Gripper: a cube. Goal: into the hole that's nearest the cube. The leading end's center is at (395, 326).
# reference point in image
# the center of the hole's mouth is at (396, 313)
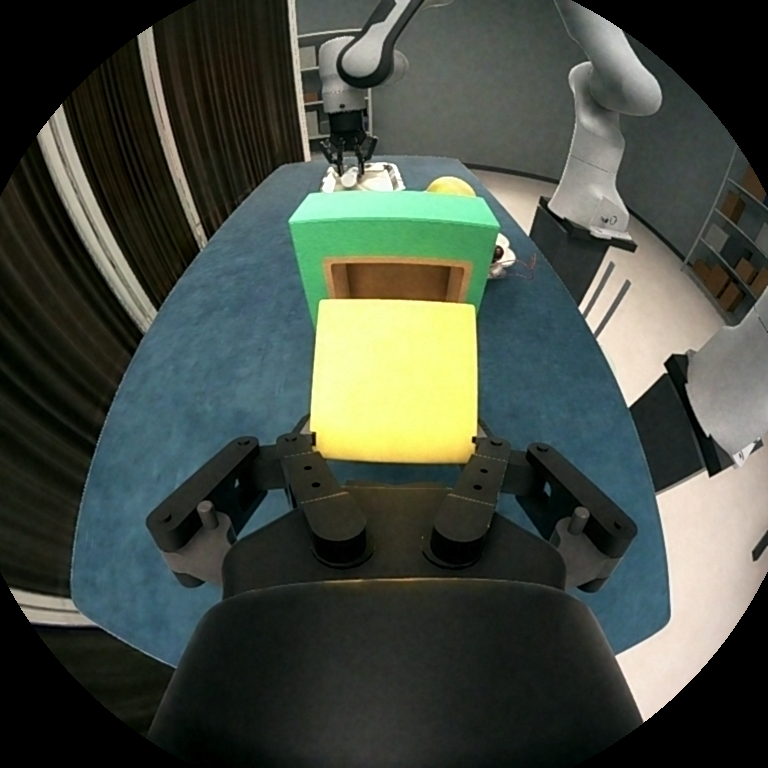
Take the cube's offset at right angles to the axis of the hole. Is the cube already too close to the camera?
Yes
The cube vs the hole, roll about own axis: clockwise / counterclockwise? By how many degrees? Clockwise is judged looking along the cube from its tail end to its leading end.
clockwise, 1.5 degrees
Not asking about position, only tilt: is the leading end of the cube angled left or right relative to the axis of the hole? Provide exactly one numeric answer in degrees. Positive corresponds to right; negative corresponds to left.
-1.1
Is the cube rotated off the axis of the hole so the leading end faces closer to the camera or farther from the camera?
closer
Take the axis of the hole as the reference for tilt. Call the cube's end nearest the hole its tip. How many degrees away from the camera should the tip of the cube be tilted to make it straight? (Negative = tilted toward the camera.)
24.9°
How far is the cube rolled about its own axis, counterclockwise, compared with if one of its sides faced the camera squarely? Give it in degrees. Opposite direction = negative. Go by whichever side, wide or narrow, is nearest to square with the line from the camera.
-1.3
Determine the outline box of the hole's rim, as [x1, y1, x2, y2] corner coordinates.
[329, 262, 465, 354]
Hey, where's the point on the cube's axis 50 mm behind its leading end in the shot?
(392, 418)
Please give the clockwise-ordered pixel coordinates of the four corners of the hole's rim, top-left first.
(329, 262), (465, 267), (446, 354), (344, 350)
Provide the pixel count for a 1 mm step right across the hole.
1.7
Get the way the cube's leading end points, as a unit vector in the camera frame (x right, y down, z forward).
[0.03, -0.99, 0.16]
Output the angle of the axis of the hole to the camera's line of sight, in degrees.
42.2 degrees
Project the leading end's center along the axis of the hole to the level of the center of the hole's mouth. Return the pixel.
(396, 307)
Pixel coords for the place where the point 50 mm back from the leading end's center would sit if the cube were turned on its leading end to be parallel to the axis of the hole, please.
(391, 405)
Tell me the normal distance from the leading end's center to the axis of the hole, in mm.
4.9 mm
